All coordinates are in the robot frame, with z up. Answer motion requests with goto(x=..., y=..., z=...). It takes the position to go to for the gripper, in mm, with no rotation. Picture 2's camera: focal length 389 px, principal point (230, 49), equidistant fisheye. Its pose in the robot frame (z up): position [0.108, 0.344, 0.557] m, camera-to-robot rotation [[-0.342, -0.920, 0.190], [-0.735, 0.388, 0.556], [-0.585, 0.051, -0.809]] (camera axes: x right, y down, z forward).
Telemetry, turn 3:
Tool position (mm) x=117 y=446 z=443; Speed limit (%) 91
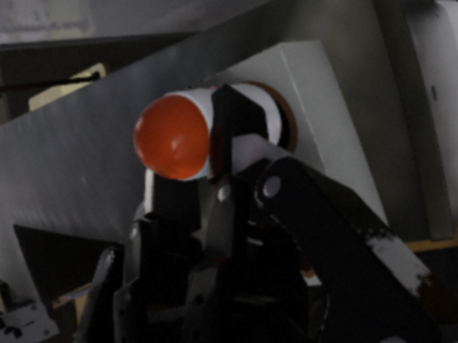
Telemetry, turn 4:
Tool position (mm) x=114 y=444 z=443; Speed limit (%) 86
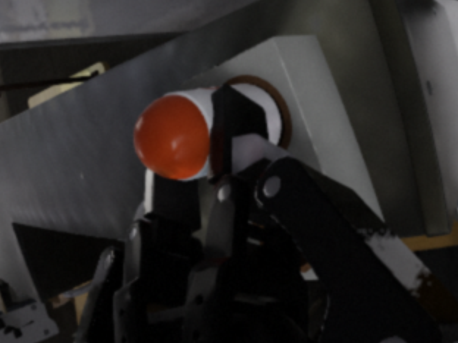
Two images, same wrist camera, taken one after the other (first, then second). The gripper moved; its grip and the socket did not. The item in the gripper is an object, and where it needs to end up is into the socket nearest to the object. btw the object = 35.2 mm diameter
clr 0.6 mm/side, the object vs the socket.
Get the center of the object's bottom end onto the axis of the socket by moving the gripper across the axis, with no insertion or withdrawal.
goto(x=114, y=446, z=443)

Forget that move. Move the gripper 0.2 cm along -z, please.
goto(x=114, y=444, z=441)
